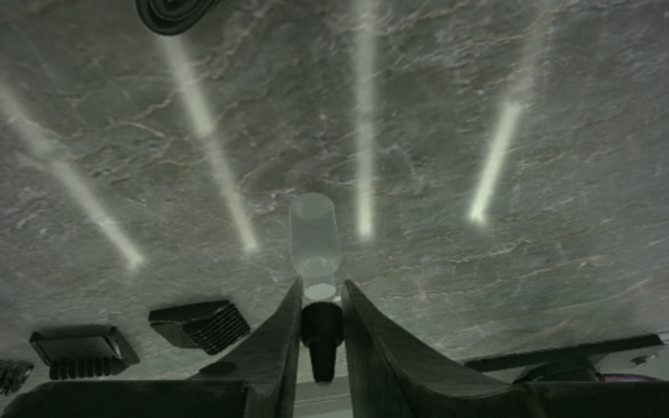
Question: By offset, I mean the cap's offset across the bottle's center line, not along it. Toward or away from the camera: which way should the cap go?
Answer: Toward the camera

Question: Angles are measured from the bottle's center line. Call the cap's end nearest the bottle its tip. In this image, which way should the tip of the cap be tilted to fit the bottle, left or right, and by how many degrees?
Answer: Left, 4 degrees

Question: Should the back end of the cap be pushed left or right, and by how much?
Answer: Right, 4°
